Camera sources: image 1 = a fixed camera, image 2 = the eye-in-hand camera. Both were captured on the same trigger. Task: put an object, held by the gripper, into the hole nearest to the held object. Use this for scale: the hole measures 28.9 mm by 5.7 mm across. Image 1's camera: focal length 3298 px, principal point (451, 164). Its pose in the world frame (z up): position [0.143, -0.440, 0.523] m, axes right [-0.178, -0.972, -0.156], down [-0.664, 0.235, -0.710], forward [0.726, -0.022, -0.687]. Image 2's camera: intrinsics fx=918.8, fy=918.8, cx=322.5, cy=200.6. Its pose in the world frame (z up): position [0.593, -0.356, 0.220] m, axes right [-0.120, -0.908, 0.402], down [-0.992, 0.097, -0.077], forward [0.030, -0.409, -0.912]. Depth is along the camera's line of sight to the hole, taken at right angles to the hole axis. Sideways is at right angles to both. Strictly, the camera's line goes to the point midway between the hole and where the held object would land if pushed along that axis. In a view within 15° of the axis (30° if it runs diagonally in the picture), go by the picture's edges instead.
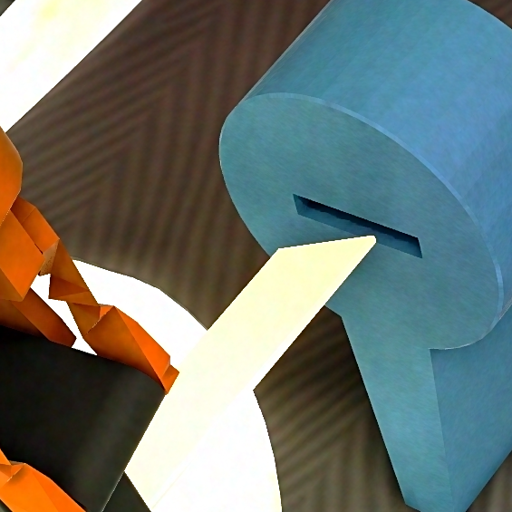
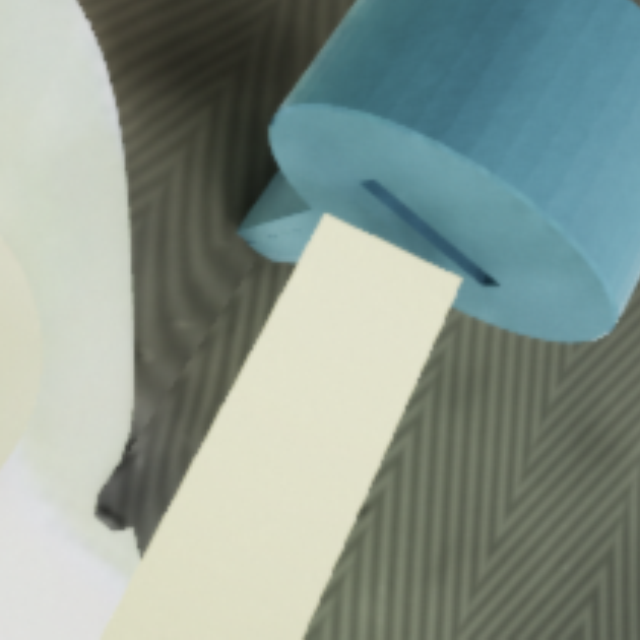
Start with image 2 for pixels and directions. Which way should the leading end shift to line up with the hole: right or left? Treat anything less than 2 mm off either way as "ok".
right
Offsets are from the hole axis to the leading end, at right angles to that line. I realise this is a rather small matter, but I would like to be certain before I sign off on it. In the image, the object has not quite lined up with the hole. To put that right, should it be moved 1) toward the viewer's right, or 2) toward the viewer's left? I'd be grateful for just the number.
1
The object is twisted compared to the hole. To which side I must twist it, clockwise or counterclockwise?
Clockwise
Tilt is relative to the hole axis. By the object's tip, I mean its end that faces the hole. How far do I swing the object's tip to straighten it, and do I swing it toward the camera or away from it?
3.9°, toward the camera
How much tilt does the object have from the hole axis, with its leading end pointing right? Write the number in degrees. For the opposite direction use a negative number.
-5.8
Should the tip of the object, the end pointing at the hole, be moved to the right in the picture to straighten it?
Yes
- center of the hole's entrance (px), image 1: (357, 225)
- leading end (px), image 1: (327, 244)
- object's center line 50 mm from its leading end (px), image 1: (184, 412)
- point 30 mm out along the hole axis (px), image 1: (267, 333)
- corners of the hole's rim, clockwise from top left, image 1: (292, 193), (418, 238), (423, 259), (297, 214)
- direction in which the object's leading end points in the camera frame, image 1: [0.49, -0.59, 0.65]
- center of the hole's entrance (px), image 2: (430, 234)
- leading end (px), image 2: (392, 246)
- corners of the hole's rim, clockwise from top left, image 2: (358, 182), (374, 179), (500, 285), (481, 285)
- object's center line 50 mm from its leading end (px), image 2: (250, 538)
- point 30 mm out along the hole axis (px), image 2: (334, 390)
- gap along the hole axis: 5.1 mm
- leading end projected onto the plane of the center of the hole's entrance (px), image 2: (408, 221)
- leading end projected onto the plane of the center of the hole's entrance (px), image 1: (342, 226)
